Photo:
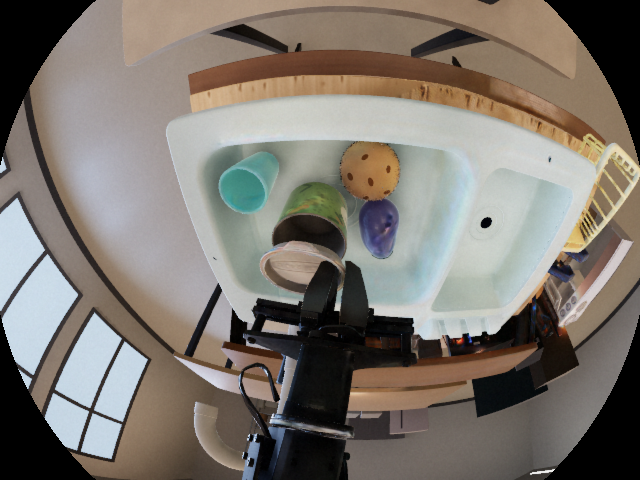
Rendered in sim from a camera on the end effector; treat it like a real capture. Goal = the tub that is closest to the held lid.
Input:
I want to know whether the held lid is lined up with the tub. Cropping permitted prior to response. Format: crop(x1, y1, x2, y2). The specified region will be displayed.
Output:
crop(250, 200, 370, 320)
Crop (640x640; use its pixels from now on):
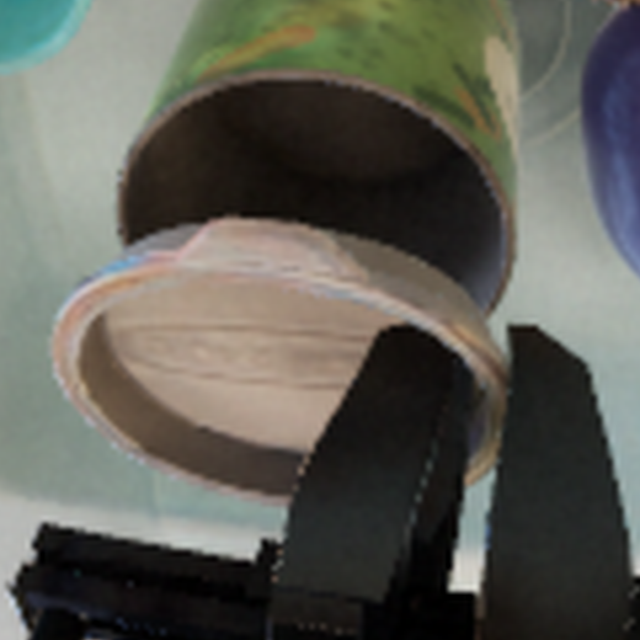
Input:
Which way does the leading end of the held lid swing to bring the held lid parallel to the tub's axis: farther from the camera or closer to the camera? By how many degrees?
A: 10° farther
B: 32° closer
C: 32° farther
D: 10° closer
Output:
A
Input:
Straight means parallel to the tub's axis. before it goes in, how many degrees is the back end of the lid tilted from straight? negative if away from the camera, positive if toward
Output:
-10°
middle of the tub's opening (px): [311, 240]
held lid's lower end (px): [292, 345]
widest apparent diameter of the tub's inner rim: 382 px
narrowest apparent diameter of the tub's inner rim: 287 px
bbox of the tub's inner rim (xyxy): [125, 77, 505, 373]
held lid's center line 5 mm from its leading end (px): [286, 375]
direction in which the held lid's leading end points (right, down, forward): [0.13, -0.75, 0.65]
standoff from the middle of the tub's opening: 22.1 mm
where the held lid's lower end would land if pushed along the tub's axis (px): [316, 243]
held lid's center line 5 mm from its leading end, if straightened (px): [286, 371]
